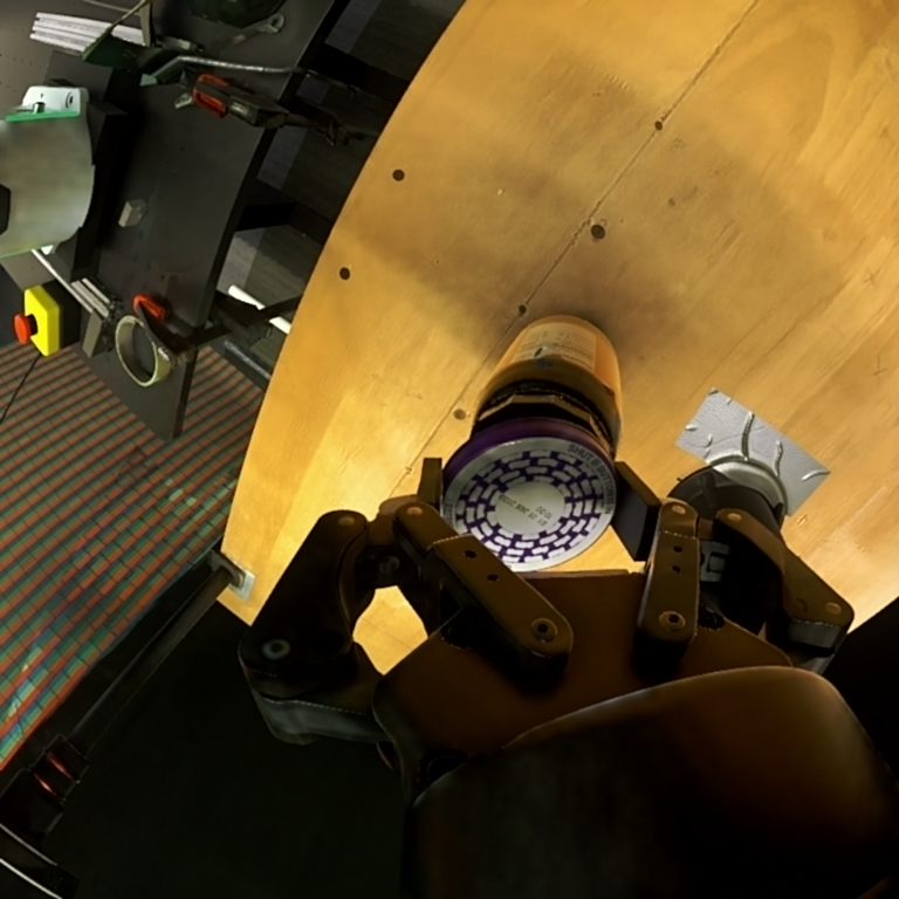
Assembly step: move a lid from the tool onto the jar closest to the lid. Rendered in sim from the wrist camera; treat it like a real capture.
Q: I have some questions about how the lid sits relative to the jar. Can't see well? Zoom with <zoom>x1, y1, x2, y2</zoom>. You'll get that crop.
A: <zoom>370, 340, 630, 600</zoom>
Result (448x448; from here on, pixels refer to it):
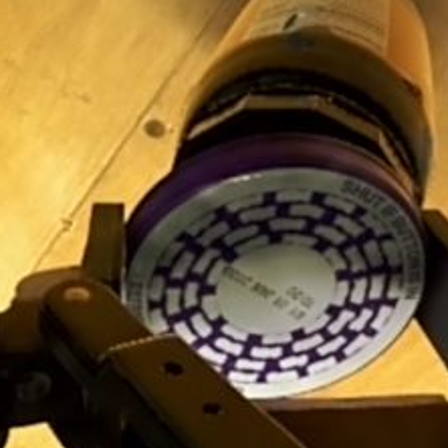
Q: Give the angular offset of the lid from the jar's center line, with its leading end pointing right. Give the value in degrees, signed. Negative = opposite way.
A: -18
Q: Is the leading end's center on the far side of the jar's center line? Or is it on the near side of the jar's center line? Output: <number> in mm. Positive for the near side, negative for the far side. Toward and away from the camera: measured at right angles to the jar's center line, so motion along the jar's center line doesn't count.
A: 0.3
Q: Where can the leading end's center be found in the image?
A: (271, 268)
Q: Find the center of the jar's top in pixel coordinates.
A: (285, 224)
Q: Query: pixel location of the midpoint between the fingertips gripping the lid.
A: (262, 233)
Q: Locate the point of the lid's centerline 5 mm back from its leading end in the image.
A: (274, 284)
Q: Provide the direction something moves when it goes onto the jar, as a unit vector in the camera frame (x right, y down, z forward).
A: [0.31, -0.48, 0.82]
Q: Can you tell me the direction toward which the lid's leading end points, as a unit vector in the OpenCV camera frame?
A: [-0.01, -0.55, 0.83]
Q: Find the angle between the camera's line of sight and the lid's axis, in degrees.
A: 41
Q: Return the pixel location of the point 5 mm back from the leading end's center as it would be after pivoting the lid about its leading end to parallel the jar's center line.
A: (267, 282)
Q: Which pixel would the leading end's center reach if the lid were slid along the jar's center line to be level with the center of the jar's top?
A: (284, 222)
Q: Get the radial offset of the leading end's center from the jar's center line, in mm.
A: 0.4
